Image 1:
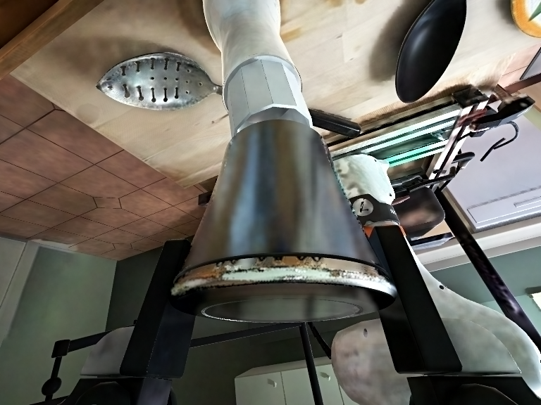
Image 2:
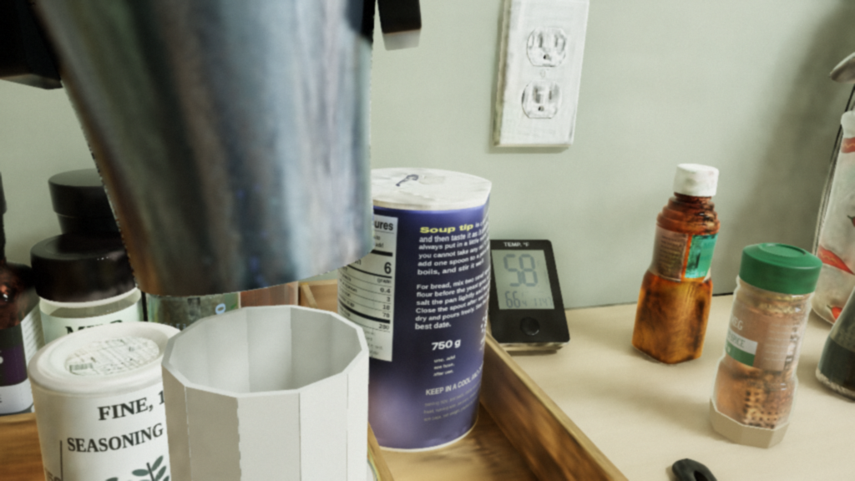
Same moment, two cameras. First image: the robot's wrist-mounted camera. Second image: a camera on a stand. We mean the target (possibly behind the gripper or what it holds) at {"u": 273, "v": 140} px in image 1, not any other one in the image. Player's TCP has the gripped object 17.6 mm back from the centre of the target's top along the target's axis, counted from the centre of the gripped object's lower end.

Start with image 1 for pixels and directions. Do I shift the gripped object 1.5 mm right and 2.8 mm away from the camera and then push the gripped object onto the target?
Not yet. Swing the gripped object's back end 9° right and 6° away from the camera, pivoting on its leading end. Then make that move, and slide it straight on.
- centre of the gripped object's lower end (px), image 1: (276, 164)
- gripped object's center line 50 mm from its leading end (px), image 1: (280, 274)
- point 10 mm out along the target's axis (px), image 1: (277, 154)
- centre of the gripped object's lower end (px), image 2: (260, 260)
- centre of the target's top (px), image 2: (268, 344)
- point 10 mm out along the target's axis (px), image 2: (267, 300)
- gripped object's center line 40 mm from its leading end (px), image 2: (224, 58)
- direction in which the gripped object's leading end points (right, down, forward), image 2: [0.12, 0.97, 0.21]
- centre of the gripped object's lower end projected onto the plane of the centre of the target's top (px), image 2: (262, 338)
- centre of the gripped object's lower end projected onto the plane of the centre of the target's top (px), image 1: (270, 136)

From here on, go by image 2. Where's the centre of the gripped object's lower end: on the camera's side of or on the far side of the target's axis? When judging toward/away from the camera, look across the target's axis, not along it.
far side

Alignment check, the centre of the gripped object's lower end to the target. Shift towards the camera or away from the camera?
towards
